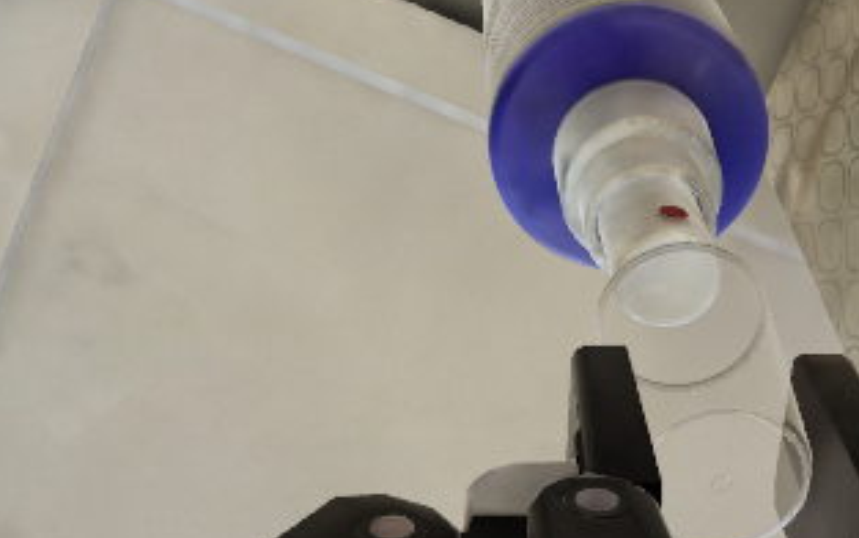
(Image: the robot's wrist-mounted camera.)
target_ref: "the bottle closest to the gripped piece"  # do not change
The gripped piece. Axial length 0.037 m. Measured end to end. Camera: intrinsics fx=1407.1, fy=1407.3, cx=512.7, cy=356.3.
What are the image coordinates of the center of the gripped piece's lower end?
(681, 317)
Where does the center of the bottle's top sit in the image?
(668, 281)
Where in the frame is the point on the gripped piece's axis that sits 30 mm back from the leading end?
(712, 448)
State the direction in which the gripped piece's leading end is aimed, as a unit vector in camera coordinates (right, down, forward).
[-0.02, -0.53, 0.85]
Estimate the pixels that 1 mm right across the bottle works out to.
6.9
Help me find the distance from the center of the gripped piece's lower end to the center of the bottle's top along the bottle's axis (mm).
18 mm
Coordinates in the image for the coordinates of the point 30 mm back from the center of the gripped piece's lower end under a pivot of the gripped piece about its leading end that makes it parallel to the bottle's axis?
(716, 441)
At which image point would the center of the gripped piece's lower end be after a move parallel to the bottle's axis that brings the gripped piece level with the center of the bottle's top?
(664, 258)
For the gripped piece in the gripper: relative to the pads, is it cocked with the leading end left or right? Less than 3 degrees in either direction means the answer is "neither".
neither
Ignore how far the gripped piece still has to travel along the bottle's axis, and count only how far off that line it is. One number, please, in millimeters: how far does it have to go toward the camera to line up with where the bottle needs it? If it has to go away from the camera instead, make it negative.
-4 mm
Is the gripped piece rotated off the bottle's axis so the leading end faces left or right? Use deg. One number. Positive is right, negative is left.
+1
